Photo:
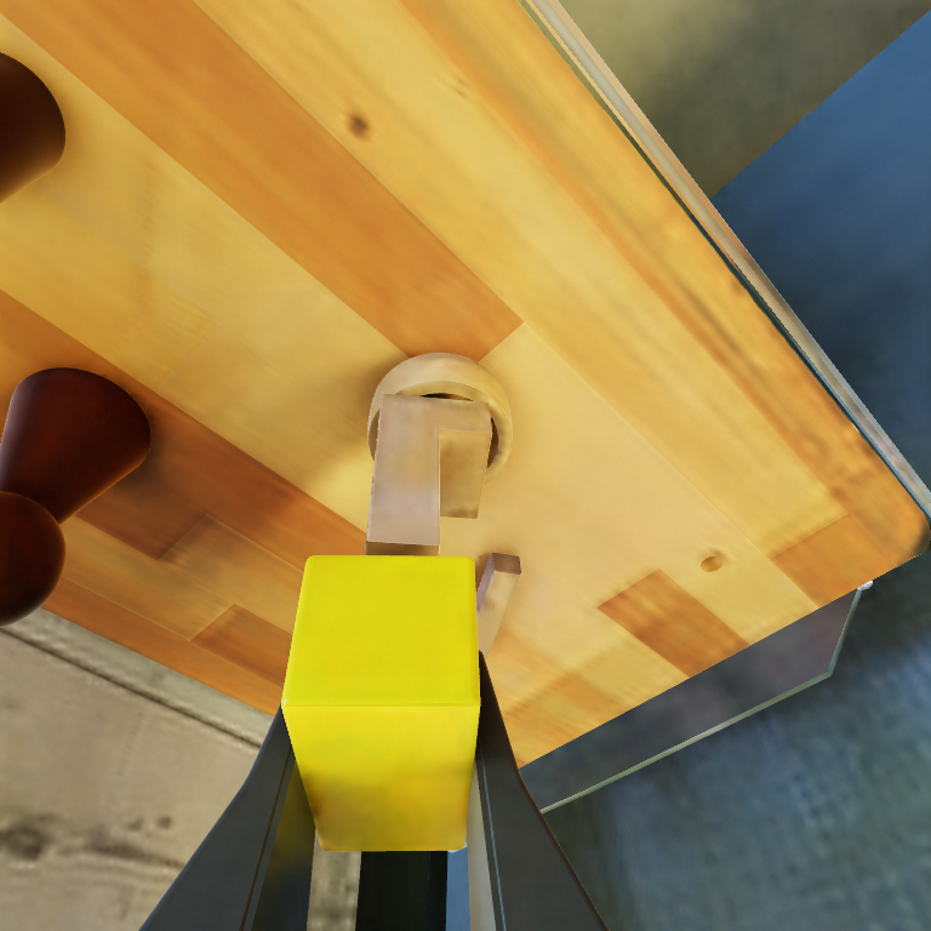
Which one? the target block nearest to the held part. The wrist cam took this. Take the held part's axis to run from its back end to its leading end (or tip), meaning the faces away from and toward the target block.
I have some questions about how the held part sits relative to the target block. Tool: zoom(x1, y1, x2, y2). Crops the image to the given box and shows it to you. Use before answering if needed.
zoom(190, 500, 540, 850)
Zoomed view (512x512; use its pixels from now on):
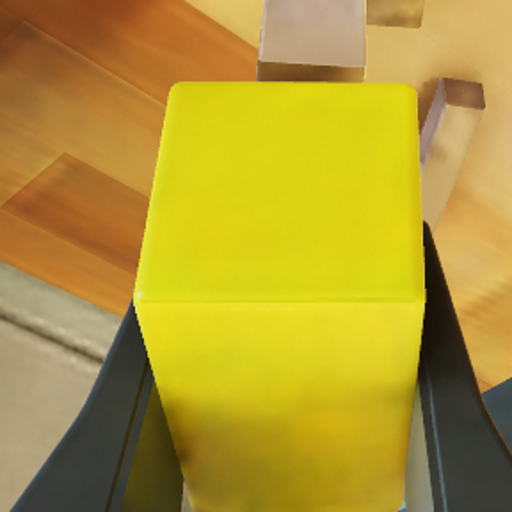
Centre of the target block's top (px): [307, 137]
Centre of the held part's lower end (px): [301, 217]
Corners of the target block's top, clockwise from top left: [256, 62], [368, 68], [351, 204], [252, 200]
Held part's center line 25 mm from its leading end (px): [291, 399]
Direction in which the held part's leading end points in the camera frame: [-0.02, -0.69, 0.72]
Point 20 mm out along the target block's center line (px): [301, 251]
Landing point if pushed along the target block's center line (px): [305, 138]
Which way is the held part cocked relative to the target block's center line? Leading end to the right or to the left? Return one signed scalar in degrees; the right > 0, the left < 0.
0
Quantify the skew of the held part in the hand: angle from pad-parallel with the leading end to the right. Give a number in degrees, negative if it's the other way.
0
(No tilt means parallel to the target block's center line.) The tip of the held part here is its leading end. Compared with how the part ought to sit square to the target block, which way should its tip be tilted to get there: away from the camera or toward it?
Away from the camera
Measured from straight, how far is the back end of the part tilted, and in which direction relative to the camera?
6°, away from the camera
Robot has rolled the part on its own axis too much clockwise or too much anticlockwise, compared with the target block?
anticlockwise
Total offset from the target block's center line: 0.3 mm
